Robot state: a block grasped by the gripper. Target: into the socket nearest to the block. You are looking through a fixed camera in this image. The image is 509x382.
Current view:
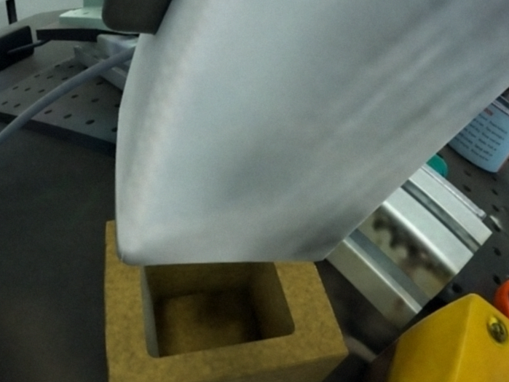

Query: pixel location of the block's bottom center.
(215, 178)
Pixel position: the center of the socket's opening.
(211, 282)
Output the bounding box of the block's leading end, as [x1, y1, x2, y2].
[116, 110, 323, 271]
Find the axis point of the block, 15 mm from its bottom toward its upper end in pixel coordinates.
(248, 114)
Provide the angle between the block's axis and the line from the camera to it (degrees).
45
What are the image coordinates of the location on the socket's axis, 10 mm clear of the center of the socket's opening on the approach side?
(212, 257)
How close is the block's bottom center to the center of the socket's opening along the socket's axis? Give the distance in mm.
32.5 mm
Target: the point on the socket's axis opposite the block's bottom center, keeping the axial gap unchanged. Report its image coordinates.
(217, 178)
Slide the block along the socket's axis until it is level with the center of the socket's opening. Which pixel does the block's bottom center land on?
(209, 282)
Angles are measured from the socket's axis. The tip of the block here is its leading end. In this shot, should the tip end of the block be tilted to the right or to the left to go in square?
It should be tilted to the right.
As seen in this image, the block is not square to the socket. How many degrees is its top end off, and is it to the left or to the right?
15 degrees, to the right
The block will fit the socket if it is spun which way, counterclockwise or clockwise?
clockwise
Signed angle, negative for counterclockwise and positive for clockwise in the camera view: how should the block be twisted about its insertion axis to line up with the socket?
2°
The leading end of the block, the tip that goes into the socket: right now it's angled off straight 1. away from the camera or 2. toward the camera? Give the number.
1
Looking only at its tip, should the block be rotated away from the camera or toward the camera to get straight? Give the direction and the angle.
Toward the camera, 9°
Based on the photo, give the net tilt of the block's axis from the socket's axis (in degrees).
18
